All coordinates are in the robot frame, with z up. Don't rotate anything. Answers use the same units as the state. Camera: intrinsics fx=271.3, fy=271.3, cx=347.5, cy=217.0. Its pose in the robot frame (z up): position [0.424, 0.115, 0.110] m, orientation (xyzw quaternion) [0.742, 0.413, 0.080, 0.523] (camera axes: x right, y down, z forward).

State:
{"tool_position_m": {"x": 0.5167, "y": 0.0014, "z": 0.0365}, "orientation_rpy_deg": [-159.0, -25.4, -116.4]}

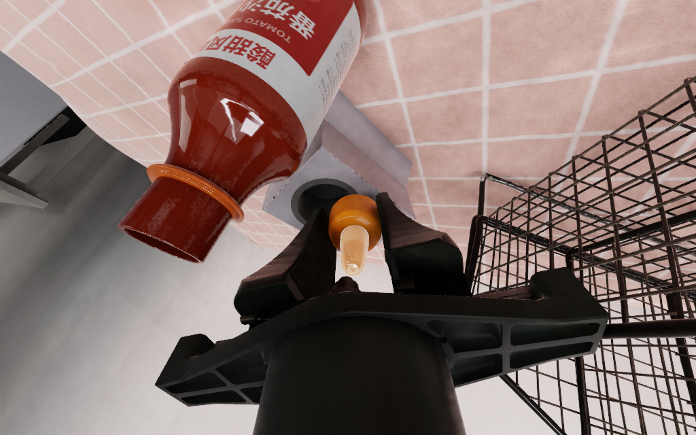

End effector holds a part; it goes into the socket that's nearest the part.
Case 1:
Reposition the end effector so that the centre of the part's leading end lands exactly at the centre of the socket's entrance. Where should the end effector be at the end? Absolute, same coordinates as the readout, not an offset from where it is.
{"x": 0.5038, "y": -0.0143, "z": 0.0344}
